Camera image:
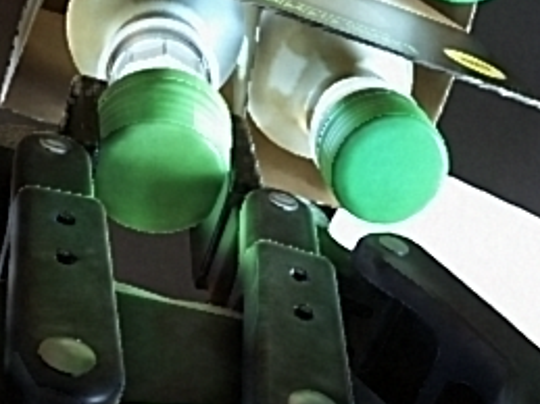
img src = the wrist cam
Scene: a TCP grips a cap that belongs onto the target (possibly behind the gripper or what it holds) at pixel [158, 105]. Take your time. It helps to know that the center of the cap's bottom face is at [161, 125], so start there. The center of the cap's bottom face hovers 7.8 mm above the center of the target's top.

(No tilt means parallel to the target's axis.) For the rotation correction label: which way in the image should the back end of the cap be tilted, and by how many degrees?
Right, 4°
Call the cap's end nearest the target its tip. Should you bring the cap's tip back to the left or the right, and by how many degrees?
The left, 4°
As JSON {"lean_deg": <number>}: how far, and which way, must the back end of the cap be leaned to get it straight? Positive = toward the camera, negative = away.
{"lean_deg": 15}
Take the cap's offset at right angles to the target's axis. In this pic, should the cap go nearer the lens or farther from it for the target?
Nearer
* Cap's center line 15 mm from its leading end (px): [157, 173]
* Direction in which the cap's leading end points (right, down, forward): [0.02, -0.57, 0.82]
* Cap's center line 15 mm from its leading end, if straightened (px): [162, 153]
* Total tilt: 16°
